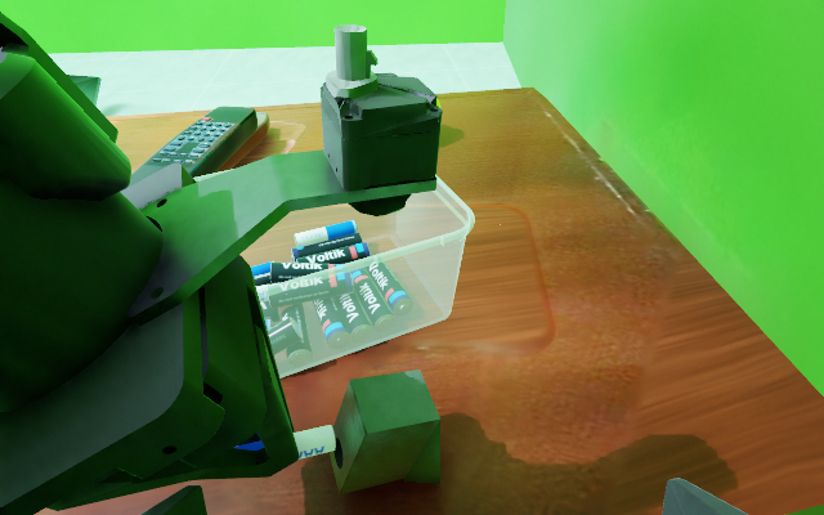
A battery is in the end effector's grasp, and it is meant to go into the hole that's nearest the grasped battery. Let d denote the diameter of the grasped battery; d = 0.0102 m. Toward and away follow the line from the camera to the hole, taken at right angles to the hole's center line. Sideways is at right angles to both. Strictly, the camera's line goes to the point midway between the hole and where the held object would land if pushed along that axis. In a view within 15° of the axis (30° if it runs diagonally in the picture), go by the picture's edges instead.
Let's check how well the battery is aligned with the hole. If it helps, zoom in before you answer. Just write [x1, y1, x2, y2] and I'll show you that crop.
[250, 380, 380, 510]
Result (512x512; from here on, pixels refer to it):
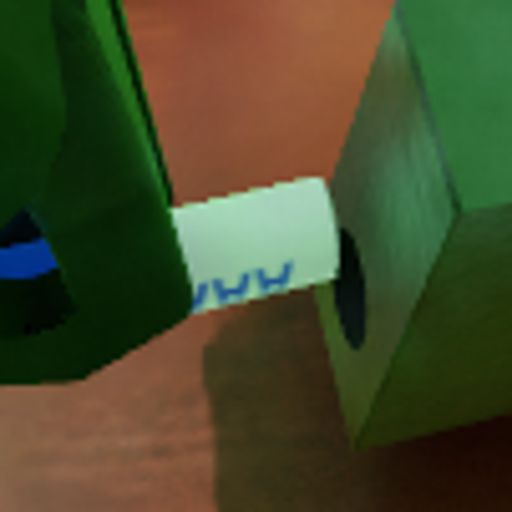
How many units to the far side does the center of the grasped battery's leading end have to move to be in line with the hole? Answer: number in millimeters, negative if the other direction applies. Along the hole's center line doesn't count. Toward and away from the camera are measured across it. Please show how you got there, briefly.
Leading end at [329, 225], hole at [348, 287]
Gap along the axis ≈ 3.0 mm
Pushed straight in, it lands at [357, 220]
Its miss has a component of 17.2 px to the near side
Scale that way ≈ 2.57 px/mm
Offset = 17.2 / 2.57 = 6.7 mm
So: 6.7
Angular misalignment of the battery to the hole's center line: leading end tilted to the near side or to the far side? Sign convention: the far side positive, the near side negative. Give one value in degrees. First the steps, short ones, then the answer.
If it were straight, the battery would be seen about 75° from end-on
It's seen about 80° from end-on
Its tail end leans 80 - 75 = 5° to the far side, so its leading end points to the near side
So: -5
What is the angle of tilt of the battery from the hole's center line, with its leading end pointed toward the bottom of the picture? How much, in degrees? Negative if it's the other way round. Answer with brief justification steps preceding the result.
Leading end at [329, 225]
10 mm back along its center line: [234, 248]
If it were straight, that would be at [235, 244]
The difference has a component of 4.0 px toward the bottom of the picture
At about 10.24 px/mm, that's 4.0 / 10.24 = 0.4 mm
Its tail end leans asin(0.4 / 10) = 2° that way, so its leading end points toward the top of the picture
So: -2
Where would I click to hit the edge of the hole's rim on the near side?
[365, 285]
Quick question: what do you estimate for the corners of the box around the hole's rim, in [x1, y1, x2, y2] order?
[331, 225, 367, 351]
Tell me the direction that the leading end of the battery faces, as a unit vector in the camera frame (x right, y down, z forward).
[0.92, -0.09, 0.38]
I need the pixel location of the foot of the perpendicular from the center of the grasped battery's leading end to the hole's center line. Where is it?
[321, 293]
